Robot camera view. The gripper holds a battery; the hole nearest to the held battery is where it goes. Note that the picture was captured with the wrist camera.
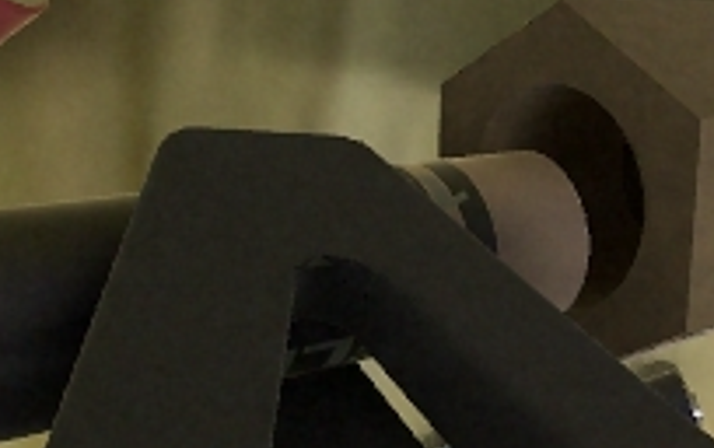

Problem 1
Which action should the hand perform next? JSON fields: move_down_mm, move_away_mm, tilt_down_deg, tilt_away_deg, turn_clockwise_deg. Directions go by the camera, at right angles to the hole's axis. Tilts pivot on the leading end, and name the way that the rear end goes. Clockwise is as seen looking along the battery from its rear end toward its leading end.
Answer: {"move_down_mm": -2.8, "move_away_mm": -0.2, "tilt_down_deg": 1, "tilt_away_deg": -7, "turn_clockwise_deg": 0}

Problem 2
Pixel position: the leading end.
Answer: [546, 232]

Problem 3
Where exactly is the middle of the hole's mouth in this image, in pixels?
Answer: [552, 198]

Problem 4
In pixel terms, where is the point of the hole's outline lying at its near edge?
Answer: [642, 181]

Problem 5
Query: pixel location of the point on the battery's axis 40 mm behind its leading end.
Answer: [77, 310]

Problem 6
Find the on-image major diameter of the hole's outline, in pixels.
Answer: 229 px

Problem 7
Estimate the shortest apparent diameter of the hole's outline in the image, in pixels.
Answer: 169 px

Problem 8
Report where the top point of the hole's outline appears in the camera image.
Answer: [532, 85]

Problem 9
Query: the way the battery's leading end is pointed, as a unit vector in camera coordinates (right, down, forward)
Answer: [0.79, -0.11, 0.61]

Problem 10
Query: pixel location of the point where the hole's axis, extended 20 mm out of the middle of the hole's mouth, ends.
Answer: [373, 227]

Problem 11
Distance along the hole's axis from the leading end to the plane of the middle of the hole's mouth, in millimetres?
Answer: 1.3 mm

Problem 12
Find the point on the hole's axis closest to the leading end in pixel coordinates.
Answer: [542, 200]

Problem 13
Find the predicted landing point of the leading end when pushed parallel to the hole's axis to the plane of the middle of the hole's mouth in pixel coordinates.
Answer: [556, 230]
